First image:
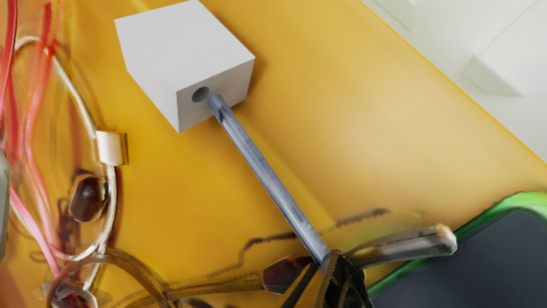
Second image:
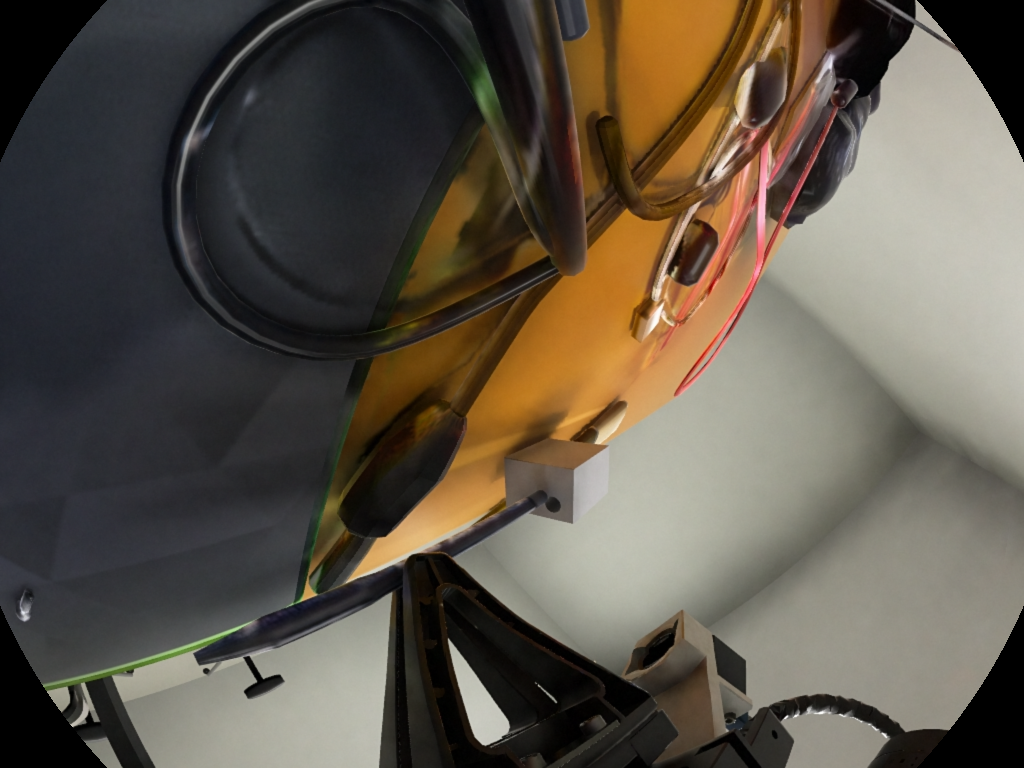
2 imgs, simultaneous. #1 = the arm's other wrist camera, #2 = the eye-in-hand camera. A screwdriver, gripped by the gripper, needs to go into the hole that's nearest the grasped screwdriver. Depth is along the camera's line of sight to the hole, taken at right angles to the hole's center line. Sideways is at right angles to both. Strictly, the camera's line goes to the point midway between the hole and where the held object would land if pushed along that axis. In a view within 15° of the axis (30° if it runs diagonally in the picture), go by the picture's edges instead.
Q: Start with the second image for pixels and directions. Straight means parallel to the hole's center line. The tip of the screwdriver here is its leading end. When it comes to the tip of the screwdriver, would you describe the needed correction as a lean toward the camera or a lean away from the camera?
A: Toward
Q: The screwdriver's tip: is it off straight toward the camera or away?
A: Away, by 7°.
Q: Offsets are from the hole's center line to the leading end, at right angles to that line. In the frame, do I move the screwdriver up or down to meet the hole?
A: down
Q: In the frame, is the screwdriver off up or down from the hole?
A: up
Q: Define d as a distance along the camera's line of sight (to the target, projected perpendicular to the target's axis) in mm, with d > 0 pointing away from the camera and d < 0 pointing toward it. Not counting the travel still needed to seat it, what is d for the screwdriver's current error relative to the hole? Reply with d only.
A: 1.4
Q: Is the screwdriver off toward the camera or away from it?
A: away
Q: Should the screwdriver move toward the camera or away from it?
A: toward
